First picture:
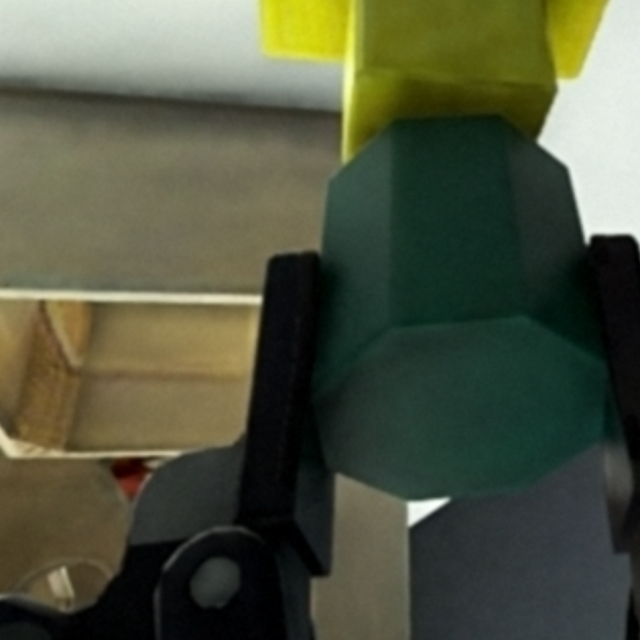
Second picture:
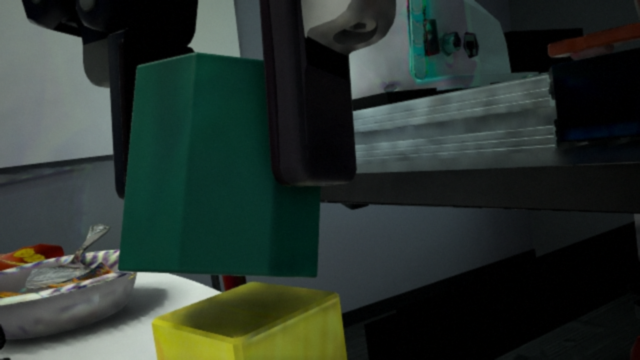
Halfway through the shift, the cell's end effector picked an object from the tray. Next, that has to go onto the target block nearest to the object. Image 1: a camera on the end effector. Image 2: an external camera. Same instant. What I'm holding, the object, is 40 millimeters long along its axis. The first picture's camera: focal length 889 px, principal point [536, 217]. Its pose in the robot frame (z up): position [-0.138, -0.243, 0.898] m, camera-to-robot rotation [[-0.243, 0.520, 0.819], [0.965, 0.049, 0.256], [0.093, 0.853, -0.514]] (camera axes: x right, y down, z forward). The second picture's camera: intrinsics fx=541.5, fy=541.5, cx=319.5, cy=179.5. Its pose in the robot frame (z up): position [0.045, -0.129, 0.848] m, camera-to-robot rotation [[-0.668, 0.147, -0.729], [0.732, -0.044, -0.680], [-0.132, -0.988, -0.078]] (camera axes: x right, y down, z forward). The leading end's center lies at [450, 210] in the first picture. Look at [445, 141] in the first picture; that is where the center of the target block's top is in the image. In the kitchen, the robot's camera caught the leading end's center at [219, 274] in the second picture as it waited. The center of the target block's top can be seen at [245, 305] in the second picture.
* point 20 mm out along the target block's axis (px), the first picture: [450, 251]
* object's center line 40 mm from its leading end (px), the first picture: [462, 417]
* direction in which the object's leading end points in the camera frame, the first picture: [-0.11, -0.66, 0.75]
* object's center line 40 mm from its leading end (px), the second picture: [231, 88]
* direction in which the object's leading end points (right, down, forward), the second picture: [-0.03, 0.98, -0.18]
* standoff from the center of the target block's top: 0.9 cm
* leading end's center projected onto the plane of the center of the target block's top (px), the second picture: [225, 316]
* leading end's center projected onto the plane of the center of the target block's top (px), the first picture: [448, 165]
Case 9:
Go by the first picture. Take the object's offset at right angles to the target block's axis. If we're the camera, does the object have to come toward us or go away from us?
toward us
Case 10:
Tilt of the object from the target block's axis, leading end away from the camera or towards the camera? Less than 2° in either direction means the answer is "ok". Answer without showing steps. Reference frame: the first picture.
away
